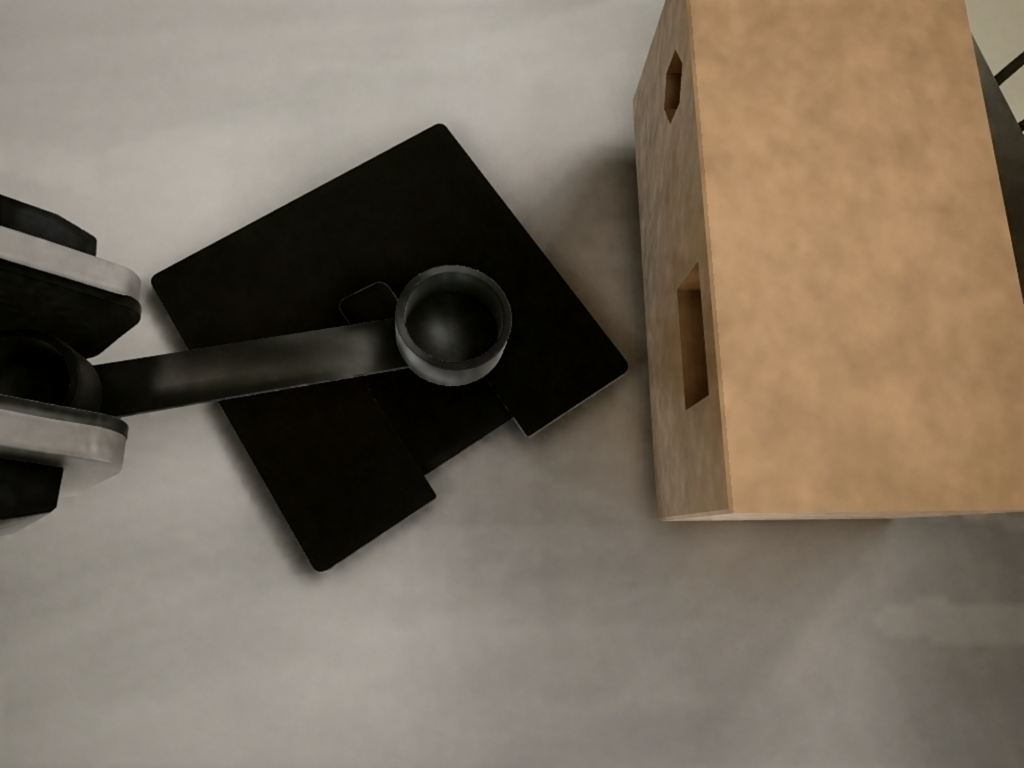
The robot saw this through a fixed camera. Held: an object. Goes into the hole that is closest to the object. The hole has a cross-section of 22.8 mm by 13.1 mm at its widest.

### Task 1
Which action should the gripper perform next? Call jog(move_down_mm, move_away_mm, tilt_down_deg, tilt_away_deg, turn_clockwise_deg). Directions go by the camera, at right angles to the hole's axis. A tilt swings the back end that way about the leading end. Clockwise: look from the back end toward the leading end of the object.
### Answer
jog(3.7, -0.9, -10, 12, 4)
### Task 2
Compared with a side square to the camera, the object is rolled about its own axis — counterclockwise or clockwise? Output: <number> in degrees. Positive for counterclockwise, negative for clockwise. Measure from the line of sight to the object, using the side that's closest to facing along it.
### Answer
21
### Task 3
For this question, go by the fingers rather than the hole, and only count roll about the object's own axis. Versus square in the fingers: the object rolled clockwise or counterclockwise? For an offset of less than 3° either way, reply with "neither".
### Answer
clockwise
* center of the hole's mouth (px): [691, 338]
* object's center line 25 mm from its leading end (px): [359, 342]
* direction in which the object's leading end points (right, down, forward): [0.96, -0.19, 0.21]
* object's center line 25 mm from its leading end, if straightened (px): [359, 317]
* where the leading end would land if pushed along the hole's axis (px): [690, 316]
